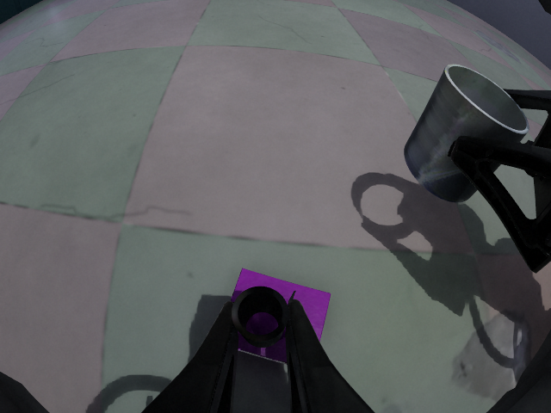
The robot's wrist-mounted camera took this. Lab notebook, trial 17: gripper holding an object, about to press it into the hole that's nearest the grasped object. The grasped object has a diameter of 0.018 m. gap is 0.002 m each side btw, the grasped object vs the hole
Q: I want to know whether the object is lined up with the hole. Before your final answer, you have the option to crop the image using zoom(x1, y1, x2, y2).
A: zoom(190, 280, 290, 380)
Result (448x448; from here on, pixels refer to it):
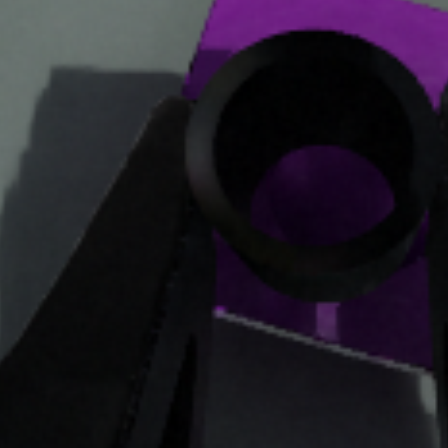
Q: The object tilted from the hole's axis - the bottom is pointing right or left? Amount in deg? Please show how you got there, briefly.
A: Bottom at (323, 214)
30 mm back along its center line: (315, 162)
If it were straight, that would be at (335, 167)
The difference has a component of 20.3 px left
At about 13.58 px/mm, that's 20.3 / 13.58 = 1.5 mm
Its top leans asin(1.5 / 30) = 3° that way, so its bottom points right
So: 3° right
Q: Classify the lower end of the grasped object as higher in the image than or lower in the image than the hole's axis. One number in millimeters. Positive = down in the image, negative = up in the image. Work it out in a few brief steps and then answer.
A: Bottom at (323, 214), hole at (364, 181)
Gap along the axis ≈ 17.7 mm
Pushed straight in, it lands at (318, 232)
Its miss has a component of 52.3 px down in the image
Scale that way ≈ 8.6 px/mm
Offset = 52.3 / 8.6 = 6.1 mm
So: 6.1
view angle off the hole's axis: 9°
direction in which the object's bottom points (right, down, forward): [-0.03, 0.54, 0.84]
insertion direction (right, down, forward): [-0.08, 0.53, 0.84]
